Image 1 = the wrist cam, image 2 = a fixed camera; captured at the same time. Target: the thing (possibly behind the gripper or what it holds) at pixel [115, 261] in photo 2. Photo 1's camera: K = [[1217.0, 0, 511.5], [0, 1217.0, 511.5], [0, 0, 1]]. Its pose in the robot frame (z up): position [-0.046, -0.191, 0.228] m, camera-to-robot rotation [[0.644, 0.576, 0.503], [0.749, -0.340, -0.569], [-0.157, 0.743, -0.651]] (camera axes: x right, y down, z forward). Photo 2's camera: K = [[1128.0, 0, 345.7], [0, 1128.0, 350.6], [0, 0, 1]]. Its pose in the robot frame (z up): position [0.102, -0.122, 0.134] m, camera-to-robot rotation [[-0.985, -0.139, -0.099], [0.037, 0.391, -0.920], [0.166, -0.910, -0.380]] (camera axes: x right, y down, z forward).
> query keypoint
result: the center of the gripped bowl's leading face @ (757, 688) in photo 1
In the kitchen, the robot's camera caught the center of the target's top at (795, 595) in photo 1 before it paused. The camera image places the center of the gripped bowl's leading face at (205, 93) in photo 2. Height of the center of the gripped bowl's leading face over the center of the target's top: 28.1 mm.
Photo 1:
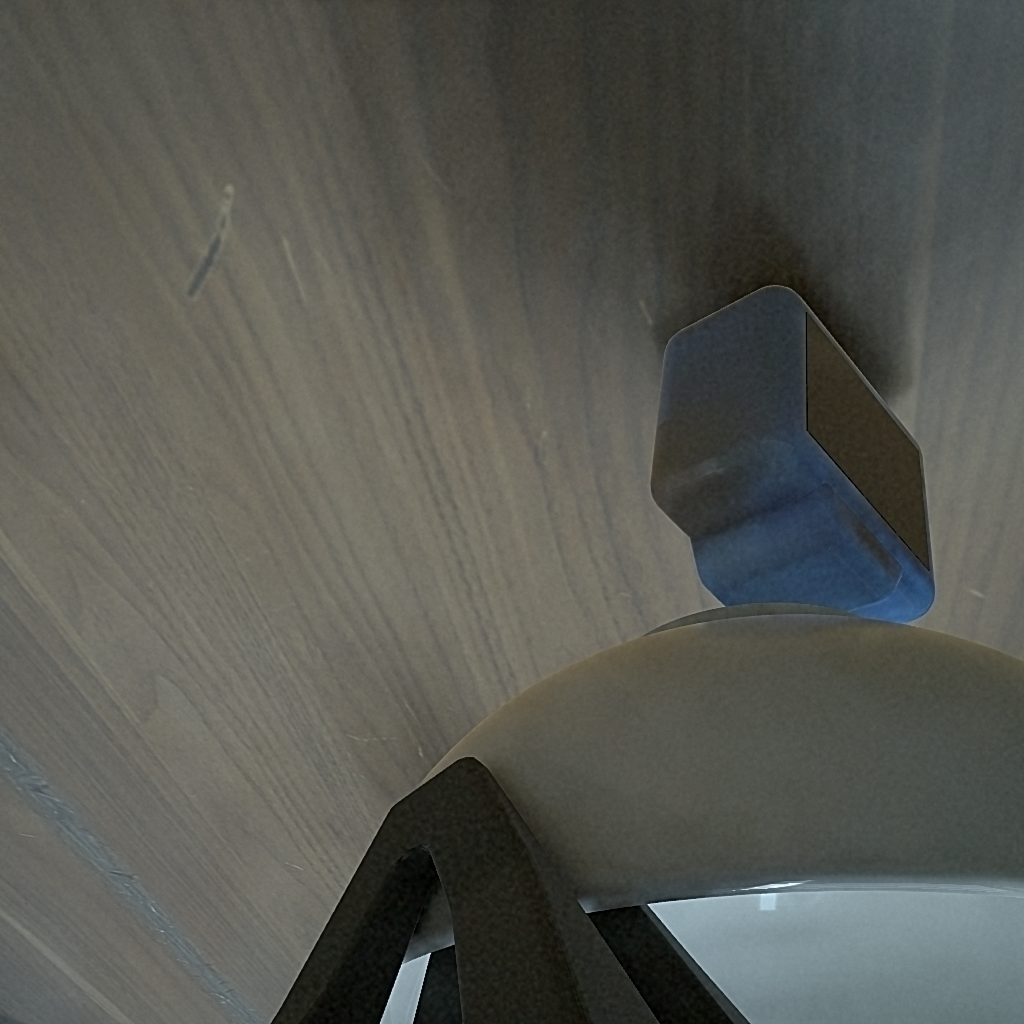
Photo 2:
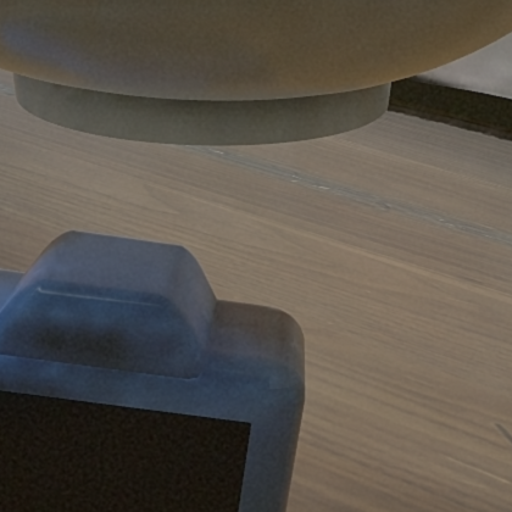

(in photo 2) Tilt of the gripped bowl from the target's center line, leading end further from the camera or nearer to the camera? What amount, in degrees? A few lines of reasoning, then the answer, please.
If it were straight, the gripped bowl would be seen about 79° from end-on
It's seen about 76° from end-on
Its rear end leans 79 - 76 = 3° nearer to the camera, so its leading end points further from the camera
Answer: 3 degrees further
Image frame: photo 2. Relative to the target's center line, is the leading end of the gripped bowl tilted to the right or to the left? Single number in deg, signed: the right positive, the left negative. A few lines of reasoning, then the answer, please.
Leading end at (205, 93)
10 mm back along its center line: (205, 25)
If it were straight, that would be at (213, 25)
The difference has a component of 8.4 px to the left
At about 6.9 px/mm, that's 8.4 / 6.9 = 1.2 mm
Its rear end leans asin(1.2 / 10) = 7° that way, so its leading end points to the right
Answer: 7
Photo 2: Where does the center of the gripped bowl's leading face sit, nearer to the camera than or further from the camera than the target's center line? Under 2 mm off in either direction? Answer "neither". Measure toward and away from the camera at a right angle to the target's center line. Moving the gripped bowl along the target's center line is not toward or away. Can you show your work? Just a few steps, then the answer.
Photo 2: leading end at (205, 93), target at (115, 261)
Photo 1: leading end at (757, 688), target at (795, 595)
Let g be the gap along the axis, d the offset away from photo 2's camera, and s the offset to the right in photo 2
s ≈ 10.8 mm
In photo 2 it looks 26.5 mm out along the axis: 0.94 g + 0.33 d - 0.01 s = 26.5
In photo 1 it looks -6.6 mm across the axis (right is positive): -0.81 d - 0.59 s = -6.6
Solving: g = 28.2 mm, d = 0.3 mm
Answer: neither
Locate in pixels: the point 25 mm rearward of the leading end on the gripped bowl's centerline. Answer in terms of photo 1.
(770, 818)
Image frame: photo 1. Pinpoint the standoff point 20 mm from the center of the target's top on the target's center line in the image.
(794, 679)
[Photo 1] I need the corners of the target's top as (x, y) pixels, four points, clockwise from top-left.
(701, 588), (834, 540), (891, 603), (760, 645)
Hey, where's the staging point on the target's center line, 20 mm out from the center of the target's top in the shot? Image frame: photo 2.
(127, 136)
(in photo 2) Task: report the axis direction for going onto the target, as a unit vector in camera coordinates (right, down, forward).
[-0.17, 0.91, 0.38]
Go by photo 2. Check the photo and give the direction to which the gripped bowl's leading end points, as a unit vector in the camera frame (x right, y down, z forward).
[-0.05, 0.89, 0.45]
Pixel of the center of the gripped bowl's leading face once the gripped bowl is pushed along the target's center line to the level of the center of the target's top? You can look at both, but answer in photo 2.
(184, 268)
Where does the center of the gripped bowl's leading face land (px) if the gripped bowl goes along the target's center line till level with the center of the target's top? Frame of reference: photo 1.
(760, 567)
